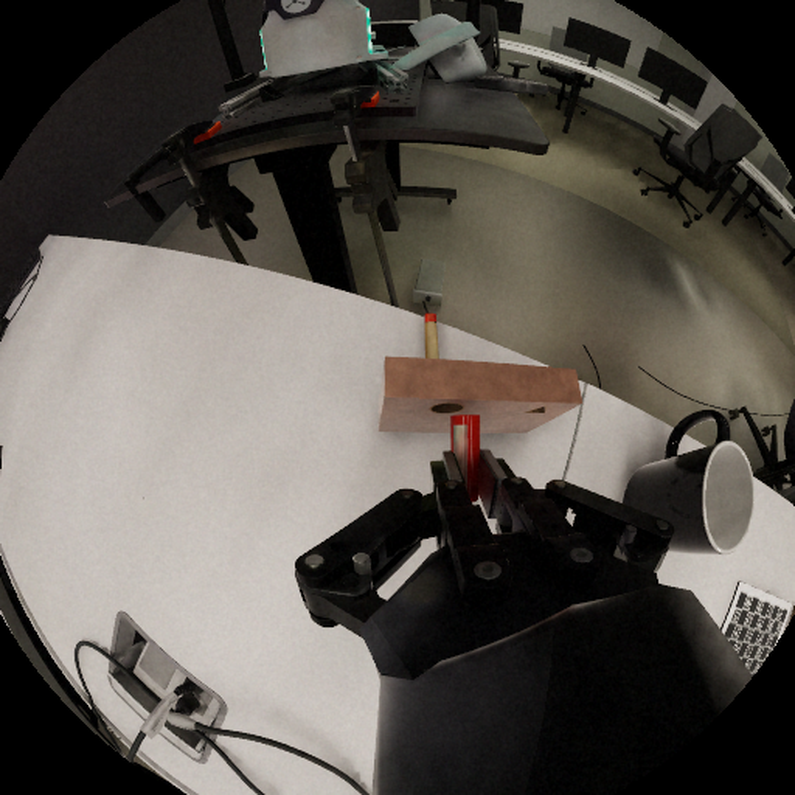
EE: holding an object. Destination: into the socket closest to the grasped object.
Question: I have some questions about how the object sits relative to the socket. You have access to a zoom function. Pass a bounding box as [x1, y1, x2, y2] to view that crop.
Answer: [380, 340, 550, 510]
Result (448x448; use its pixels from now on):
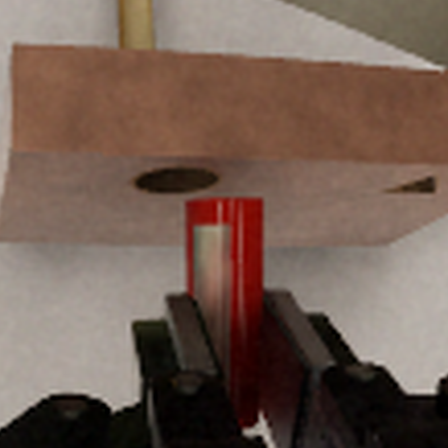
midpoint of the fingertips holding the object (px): (220, 333)
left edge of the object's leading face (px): (184, 199)
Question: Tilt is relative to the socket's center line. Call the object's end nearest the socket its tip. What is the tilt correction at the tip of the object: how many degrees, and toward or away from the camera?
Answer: 15° away from the camera
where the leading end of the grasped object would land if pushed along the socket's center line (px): (221, 165)
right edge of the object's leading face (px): (263, 198)
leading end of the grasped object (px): (223, 198)
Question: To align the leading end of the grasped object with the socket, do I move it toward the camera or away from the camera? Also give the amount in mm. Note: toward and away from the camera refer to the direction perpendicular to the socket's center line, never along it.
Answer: Hard to tell from this view: somewhere between 2 mm toward and 11 mm away. A closer look or another angle would help.
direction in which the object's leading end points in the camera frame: [-0.01, -1.00, 0.08]
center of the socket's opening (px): (176, 181)
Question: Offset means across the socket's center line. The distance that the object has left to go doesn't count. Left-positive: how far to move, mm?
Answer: 10 mm
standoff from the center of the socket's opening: 7 mm
